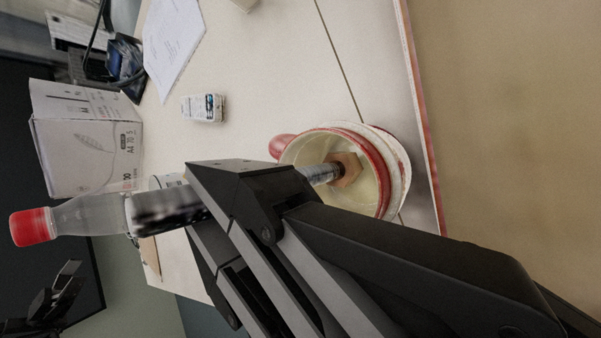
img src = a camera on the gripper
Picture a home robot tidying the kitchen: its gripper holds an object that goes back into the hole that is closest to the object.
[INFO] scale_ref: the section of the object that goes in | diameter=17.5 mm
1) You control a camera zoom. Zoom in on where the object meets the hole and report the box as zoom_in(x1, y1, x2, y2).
zoom_in(270, 130, 370, 230)
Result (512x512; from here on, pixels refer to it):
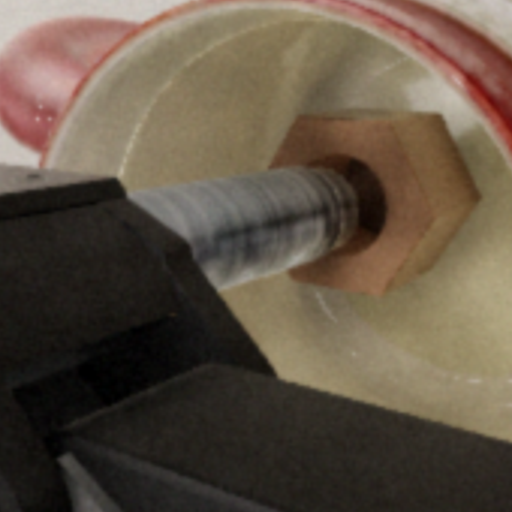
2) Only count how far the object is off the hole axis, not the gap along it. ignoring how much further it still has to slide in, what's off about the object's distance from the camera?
it's too far
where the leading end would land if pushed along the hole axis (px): (327,207)
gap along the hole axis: 0.9 mm
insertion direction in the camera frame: [0.60, -0.13, 0.79]
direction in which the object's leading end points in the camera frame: [0.64, -0.11, 0.76]
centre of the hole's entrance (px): (337,205)
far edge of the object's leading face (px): (291,218)
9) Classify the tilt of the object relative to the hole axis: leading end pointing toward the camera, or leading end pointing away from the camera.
toward
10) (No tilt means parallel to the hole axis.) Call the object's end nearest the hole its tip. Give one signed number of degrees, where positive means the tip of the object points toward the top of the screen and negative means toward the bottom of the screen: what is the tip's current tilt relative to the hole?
-2.2
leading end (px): (324,208)
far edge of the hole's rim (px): (293,219)
